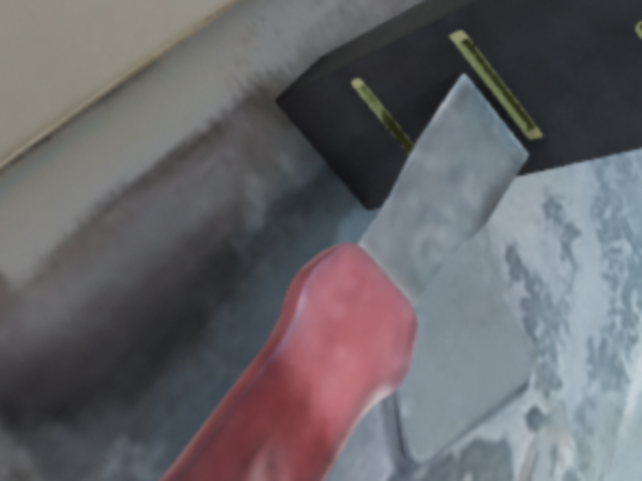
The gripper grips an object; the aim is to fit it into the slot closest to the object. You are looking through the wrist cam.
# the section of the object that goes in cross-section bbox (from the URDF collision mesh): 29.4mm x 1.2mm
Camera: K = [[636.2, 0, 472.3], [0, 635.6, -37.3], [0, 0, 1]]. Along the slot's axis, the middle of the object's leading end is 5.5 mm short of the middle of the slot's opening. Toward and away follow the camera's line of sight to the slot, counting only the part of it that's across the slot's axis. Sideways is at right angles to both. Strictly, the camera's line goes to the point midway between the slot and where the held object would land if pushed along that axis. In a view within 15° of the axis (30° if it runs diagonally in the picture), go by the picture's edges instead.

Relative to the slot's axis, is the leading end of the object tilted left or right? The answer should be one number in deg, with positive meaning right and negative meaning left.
+1
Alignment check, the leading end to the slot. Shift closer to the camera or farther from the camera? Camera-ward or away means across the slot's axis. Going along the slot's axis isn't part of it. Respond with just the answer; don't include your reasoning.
closer
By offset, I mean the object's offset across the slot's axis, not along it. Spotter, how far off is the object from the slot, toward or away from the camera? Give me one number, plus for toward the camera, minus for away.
-3 mm
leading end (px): (496, 113)
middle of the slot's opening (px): (496, 86)
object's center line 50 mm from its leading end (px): (396, 265)
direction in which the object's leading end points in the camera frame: [0.46, -0.47, 0.75]
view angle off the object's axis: 50°
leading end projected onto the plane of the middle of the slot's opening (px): (504, 100)
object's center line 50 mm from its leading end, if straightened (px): (399, 267)
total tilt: 1°
